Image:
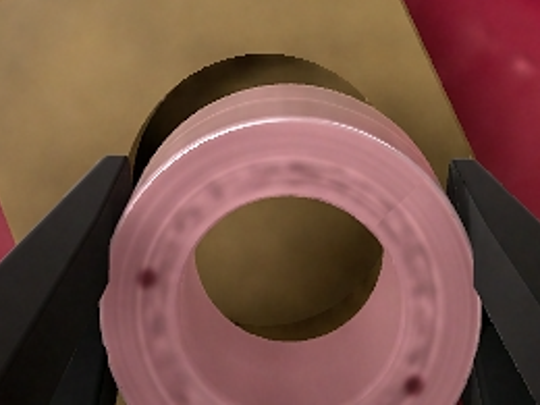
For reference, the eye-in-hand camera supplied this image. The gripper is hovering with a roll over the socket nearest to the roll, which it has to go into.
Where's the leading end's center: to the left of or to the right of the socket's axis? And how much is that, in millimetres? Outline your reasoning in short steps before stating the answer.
Leading end at (288, 245), socket at (264, 199)
Gap along the axis ≈ 17.3 mm
Pushed straight in, it lands at (285, 213)
Its miss has a component of 21.4 px right
Scale that way ≈ 6.77 px/mm
Offset = 21.4 / 6.77 = 3.2 mm
Answer: Right, 3.2 mm
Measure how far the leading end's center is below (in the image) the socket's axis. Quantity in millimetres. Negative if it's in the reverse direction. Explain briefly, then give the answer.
Leading end at (288, 245), socket at (264, 199)
Gap along the axis ≈ 17.3 mm
Pushed straight in, it lands at (285, 213)
Its miss has a component of 14.6 px toward the bottom of the picture
Scale that way ≈ 7.02 px/mm
Offset = 14.6 / 7.02 = 2.1 mm
Answer: 2.1
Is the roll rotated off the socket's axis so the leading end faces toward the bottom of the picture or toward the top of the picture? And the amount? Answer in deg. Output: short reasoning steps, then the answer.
Leading end at (288, 245)
10 mm back along its center line: (289, 281)
If it were straight, that would be at (290, 269)
The difference has a component of 12.1 px toward the bottom of the picture
At about 9.08 px/mm, that's 12.1 / 9.08 = 1.3 mm
Its tail end leans asin(1.3 / 10) = 7° that way, so its leading end points toward the top of the picture
Answer: Up, 7°
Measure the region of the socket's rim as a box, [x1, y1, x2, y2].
[121, 54, 406, 349]
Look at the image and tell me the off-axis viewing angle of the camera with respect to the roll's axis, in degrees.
22°
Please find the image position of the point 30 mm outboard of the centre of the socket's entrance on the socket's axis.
(263, 257)
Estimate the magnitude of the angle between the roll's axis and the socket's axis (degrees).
8°
